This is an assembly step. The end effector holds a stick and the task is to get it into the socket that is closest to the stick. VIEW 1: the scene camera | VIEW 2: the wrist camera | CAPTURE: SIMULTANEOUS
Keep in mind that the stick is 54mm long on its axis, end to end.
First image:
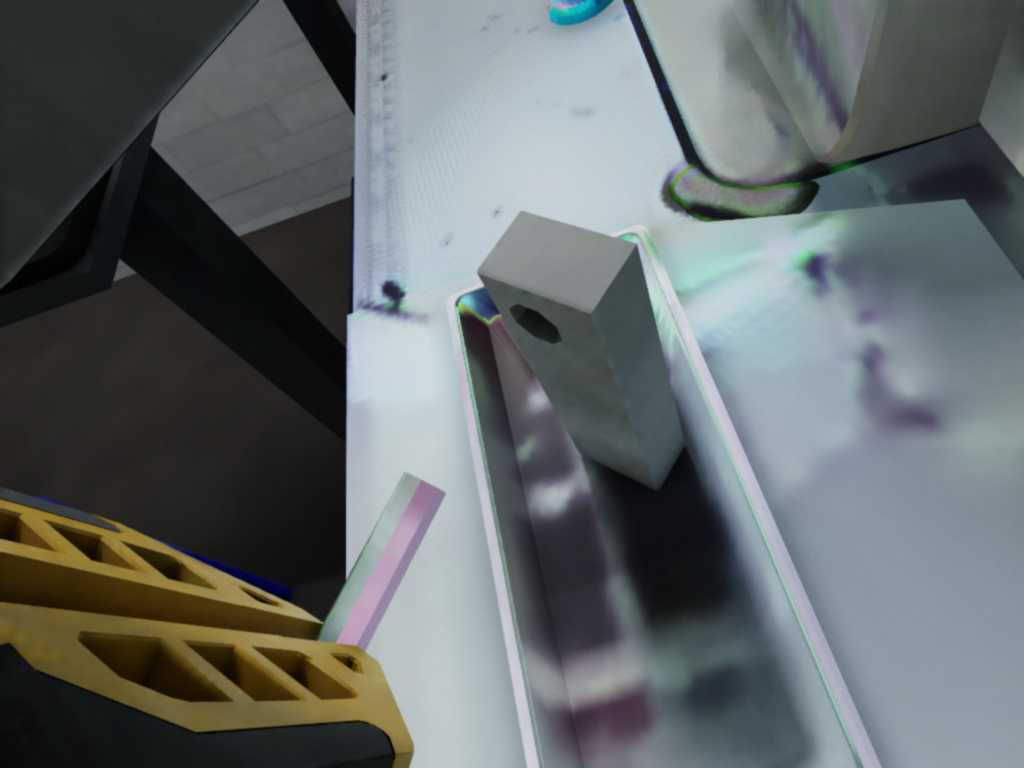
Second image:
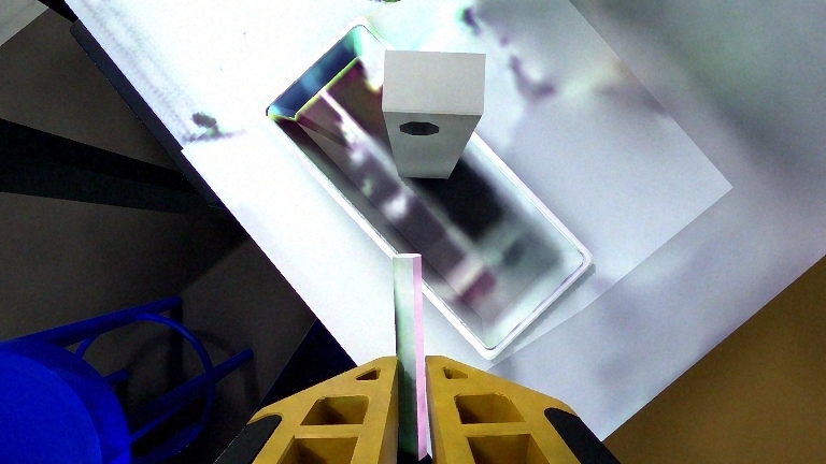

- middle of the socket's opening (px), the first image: (535, 324)
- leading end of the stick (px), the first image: (425, 482)
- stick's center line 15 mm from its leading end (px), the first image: (381, 566)
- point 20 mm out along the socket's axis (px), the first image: (472, 417)
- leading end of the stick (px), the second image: (406, 255)
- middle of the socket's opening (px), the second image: (419, 129)
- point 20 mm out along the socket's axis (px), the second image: (416, 206)
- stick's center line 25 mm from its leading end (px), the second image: (409, 347)
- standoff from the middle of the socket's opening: 0.0329 m
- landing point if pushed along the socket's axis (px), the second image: (412, 131)
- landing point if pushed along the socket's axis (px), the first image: (530, 328)

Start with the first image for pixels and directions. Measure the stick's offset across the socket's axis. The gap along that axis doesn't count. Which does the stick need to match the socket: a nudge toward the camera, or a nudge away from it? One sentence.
It needs a nudge toward the camera.

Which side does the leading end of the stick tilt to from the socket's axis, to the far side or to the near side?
near side

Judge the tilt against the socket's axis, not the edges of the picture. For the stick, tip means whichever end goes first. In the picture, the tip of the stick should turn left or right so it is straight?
right
